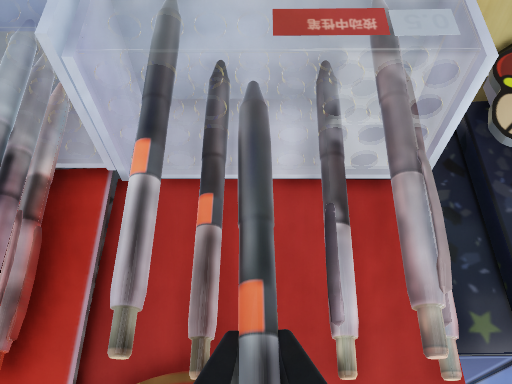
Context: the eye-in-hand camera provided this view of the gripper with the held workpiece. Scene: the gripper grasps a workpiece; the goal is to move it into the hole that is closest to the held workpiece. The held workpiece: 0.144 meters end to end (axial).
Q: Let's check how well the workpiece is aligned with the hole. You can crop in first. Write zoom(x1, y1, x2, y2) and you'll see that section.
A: zoom(170, 40, 300, 170)
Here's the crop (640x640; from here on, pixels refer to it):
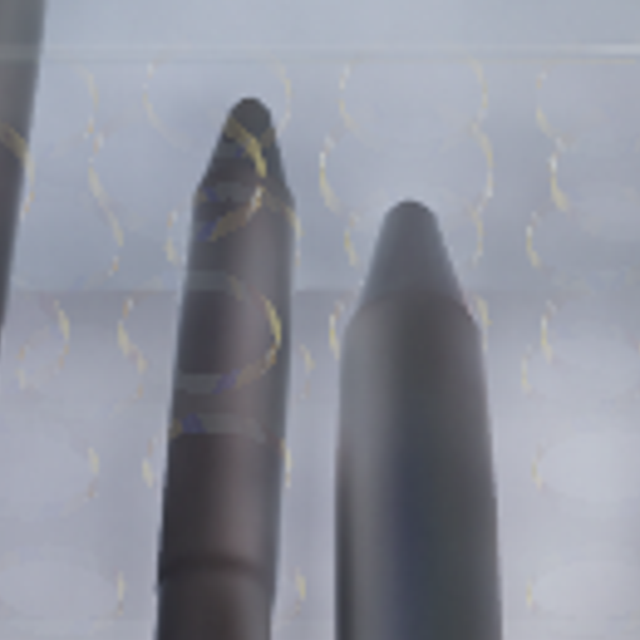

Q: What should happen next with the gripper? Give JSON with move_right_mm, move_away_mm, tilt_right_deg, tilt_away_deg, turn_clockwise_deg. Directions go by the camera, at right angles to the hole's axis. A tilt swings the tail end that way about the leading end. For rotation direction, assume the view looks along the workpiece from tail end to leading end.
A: {"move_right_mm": -0.2, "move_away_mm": 1.7, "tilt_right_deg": -1, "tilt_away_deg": 0, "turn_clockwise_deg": 0}

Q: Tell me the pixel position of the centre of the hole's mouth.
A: (406, 180)

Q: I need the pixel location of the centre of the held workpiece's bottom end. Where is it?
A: (409, 211)

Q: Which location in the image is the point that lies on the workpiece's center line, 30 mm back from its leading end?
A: (416, 535)

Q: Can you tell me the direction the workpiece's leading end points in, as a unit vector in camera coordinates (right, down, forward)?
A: [-0.02, -0.84, 0.54]

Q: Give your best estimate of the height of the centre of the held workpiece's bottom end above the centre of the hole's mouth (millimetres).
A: 5.1 mm

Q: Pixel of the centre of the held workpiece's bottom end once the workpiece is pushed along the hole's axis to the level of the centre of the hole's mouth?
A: (409, 162)
